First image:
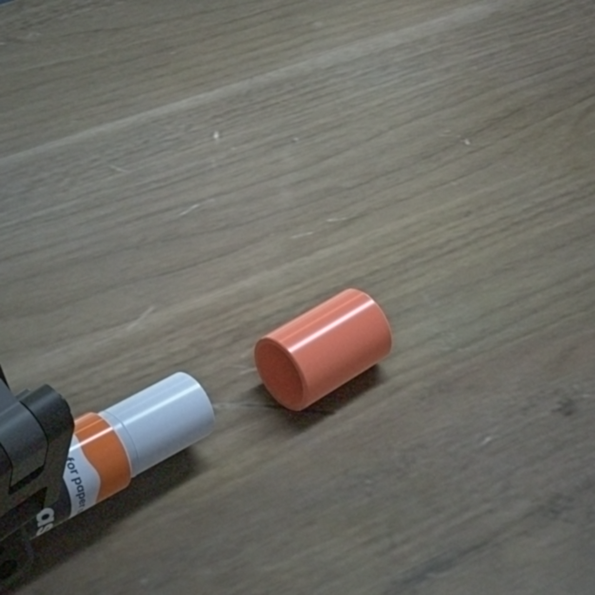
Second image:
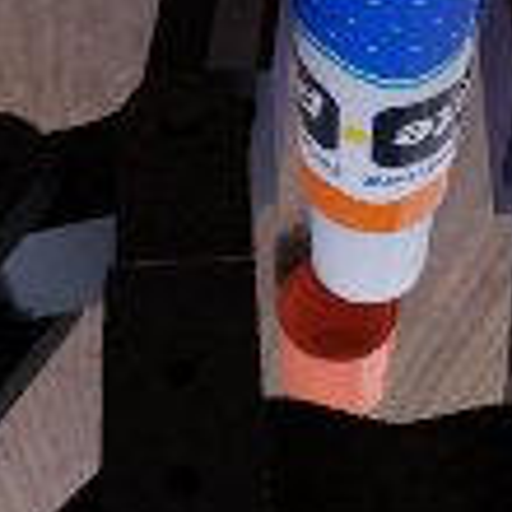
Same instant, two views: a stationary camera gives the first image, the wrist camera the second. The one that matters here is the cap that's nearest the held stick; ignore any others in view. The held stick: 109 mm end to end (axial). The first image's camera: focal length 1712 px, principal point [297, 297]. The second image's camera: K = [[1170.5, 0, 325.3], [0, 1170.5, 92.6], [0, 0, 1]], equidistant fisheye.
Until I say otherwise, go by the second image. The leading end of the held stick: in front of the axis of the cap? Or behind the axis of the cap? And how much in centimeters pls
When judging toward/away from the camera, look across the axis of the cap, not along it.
0.26 cm in front
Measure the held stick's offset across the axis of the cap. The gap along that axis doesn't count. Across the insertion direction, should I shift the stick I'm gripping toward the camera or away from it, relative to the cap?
I should shift it away from the camera.
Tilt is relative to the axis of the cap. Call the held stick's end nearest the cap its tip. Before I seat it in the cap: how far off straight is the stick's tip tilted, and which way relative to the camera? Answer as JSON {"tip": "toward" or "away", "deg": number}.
{"tip": "away", "deg": 3}
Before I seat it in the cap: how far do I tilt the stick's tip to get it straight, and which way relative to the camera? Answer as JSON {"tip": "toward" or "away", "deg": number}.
{"tip": "toward", "deg": 3}
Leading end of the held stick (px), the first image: [192, 403]
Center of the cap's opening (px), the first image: [280, 374]
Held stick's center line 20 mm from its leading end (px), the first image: [138, 432]
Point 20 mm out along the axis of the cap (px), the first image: [229, 404]
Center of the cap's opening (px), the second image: [338, 306]
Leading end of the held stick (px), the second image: [368, 250]
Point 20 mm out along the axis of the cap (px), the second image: [339, 261]
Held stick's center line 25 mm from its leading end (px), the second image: [373, 185]
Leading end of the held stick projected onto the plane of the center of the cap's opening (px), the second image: [363, 319]
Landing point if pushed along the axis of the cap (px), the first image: [268, 359]
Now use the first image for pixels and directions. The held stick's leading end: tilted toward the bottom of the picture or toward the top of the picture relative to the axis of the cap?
Down
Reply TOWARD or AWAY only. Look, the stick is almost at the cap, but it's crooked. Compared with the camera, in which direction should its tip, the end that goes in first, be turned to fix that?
TOWARD
